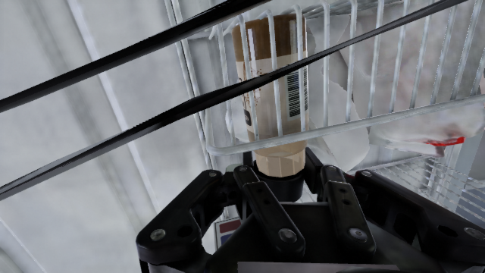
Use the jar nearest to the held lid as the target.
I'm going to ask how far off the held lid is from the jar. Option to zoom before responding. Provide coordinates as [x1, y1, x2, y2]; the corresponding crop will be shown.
[220, 110, 330, 220]
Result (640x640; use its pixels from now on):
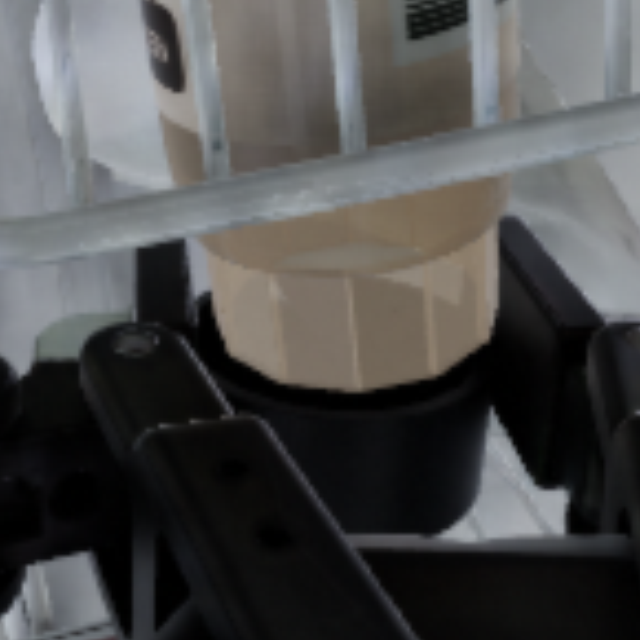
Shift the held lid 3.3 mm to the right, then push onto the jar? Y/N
No. Tilt the held lid's back end 7° to the right and 6° away from the viewer, pivoting on its leading end. Then make that move, and push it straight on.
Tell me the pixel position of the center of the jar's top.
[353, 309]
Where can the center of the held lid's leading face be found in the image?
[331, 335]
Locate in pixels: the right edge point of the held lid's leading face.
[493, 344]
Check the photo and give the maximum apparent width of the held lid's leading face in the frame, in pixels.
323 px
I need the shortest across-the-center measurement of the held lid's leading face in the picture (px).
149 px
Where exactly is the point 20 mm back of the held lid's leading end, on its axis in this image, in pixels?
[324, 458]
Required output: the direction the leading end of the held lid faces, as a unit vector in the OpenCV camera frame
[0.00, -0.94, -0.33]
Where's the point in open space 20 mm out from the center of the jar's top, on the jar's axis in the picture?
[362, 426]
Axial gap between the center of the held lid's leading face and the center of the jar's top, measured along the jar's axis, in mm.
4.1 mm
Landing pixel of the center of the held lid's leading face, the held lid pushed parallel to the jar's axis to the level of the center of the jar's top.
[328, 309]
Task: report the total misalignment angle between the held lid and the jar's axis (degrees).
10°
